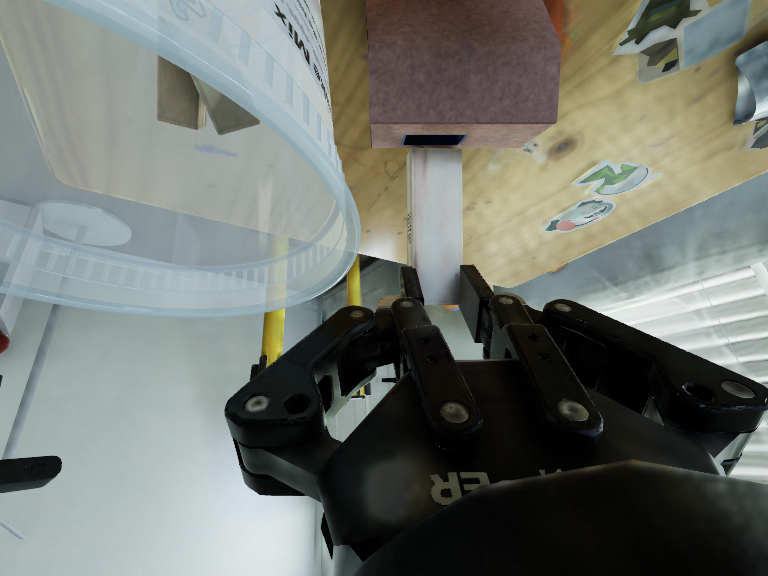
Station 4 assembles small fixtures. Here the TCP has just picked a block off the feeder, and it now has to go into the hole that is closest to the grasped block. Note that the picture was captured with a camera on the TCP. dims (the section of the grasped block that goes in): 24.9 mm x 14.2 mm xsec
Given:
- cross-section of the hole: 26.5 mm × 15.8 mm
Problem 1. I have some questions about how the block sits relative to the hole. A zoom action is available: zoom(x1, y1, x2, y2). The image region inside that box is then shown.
zoom(290, 80, 540, 330)
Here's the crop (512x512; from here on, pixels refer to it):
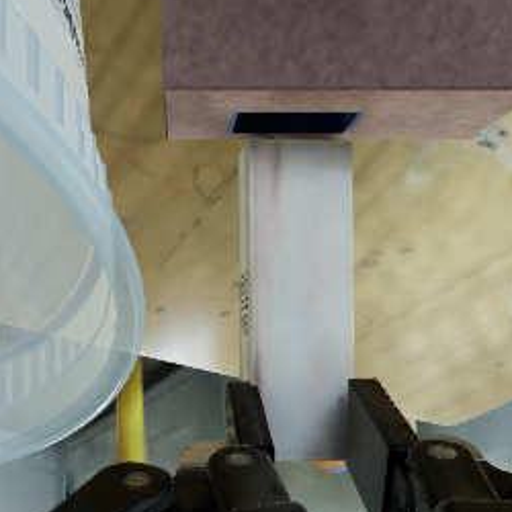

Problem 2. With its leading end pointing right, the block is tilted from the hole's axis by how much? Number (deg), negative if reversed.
-1

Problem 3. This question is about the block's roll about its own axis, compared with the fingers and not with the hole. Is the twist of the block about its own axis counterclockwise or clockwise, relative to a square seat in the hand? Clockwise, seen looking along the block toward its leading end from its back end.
Clockwise

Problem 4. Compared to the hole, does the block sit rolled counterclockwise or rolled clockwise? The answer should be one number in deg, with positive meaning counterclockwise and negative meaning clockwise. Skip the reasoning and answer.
-7

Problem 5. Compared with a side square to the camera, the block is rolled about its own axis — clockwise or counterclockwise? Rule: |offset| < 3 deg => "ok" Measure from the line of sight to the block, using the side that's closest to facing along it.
Clockwise

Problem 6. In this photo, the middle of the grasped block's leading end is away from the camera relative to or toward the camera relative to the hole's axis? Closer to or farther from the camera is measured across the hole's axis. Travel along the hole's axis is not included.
Away

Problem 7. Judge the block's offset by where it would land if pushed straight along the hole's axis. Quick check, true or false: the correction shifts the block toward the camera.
True

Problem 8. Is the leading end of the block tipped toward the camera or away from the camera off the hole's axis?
Away

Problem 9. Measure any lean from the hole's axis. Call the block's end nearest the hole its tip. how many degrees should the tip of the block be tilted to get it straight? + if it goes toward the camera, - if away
+5°
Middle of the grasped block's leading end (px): (293,148)
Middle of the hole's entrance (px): (292,123)
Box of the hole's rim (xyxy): [232, 112, 359, 133]
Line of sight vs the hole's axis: 74 deg
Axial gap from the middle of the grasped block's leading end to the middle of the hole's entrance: 3 mm
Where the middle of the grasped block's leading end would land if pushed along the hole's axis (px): (293,133)
